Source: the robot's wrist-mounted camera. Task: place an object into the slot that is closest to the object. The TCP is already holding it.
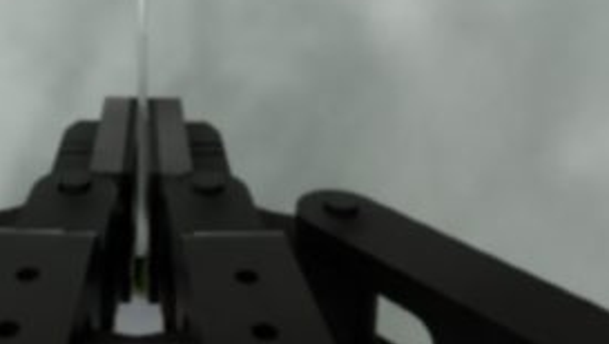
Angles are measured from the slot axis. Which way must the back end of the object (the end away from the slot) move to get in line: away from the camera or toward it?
Away from the camera
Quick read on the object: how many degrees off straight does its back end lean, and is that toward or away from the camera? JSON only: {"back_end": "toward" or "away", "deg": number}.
{"back_end": "toward", "deg": 4}
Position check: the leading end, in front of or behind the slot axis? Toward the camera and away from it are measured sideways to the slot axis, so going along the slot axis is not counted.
In front
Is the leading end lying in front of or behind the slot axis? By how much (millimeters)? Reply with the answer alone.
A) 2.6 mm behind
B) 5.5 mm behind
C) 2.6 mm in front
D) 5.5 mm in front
C
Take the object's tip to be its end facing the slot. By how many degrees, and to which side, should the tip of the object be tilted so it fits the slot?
14° to the left
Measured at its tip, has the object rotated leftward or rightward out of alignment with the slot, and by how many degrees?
Rightward, 14°
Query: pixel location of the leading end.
(140, 253)
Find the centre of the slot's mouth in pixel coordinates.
(139, 270)
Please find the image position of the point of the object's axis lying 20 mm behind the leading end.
(140, 160)
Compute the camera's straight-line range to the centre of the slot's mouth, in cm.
17.5 cm
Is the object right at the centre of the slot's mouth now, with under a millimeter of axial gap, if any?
No
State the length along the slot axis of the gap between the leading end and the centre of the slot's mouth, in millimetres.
5.0 mm
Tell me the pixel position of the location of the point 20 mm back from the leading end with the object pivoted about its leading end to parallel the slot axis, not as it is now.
(165, 162)
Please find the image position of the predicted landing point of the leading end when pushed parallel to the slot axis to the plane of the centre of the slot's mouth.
(134, 275)
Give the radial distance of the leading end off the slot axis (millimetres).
2.7 mm
